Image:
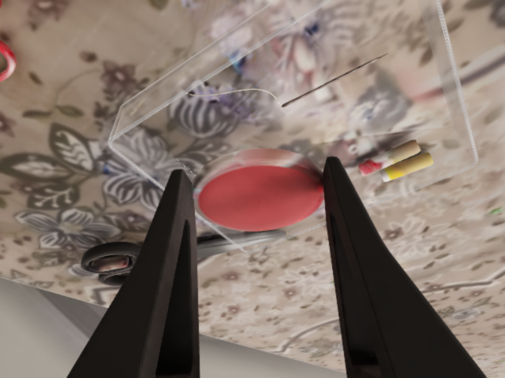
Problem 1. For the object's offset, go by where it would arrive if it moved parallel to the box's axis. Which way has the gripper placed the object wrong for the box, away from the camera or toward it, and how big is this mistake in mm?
Away from the camera, 8.1 mm.
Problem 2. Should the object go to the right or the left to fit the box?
It should go to the right.
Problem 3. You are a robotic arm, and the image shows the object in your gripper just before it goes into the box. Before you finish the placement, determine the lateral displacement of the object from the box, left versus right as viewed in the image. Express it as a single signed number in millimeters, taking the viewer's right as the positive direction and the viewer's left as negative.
-17.1 mm
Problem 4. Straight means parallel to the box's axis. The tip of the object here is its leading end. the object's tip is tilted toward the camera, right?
yes
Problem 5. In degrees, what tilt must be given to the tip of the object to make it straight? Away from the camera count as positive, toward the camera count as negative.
+9°
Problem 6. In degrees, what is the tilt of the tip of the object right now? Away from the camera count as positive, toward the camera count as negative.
-9°
